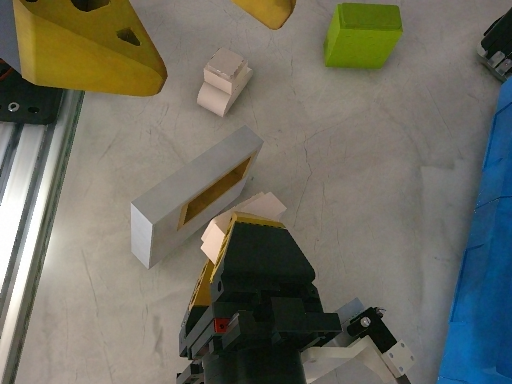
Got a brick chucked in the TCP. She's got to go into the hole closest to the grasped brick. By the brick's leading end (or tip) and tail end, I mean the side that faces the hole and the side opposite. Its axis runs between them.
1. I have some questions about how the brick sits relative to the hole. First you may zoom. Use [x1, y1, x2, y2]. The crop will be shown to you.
[130, 120, 280, 270]
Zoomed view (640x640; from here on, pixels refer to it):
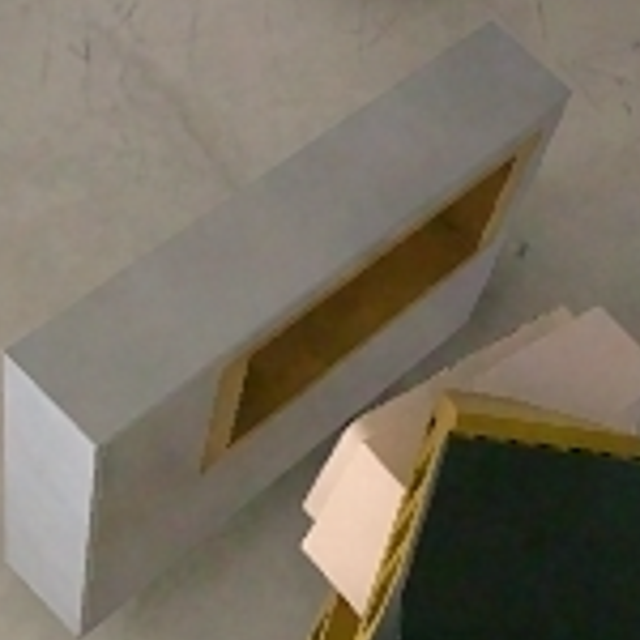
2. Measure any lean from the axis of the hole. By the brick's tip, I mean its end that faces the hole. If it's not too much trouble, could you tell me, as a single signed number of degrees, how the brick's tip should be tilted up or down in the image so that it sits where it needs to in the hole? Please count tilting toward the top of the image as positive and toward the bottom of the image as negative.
-3°
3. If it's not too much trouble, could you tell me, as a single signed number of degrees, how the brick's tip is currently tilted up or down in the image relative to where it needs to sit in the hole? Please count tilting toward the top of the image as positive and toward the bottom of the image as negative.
+3°
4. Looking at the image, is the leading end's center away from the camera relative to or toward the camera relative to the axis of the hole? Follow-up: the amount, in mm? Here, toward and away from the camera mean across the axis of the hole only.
Can't tell exactly from this view: probably between 7.0 mm toward and 6.0 mm away. I'd look again from closer, or from another side.
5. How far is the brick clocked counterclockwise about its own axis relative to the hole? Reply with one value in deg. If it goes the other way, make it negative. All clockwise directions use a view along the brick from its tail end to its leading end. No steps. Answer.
-14
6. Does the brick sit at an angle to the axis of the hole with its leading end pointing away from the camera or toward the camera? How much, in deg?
away, 4°
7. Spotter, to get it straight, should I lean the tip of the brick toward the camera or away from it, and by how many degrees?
Toward the camera, 4°
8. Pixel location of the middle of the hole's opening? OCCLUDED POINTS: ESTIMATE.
[374, 298]
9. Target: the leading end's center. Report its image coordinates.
[438, 401]
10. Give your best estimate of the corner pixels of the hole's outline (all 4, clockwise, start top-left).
[249, 356], [518, 152], [475, 252], [227, 448]
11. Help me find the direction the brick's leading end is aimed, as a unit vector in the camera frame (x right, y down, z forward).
[-0.67, -0.70, 0.25]
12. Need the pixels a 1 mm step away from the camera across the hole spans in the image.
1.4
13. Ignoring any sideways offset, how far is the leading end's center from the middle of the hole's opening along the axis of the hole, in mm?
21.2 mm
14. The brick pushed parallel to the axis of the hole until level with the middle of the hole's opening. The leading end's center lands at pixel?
[355, 321]
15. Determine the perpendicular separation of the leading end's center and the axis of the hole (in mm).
5.6 mm
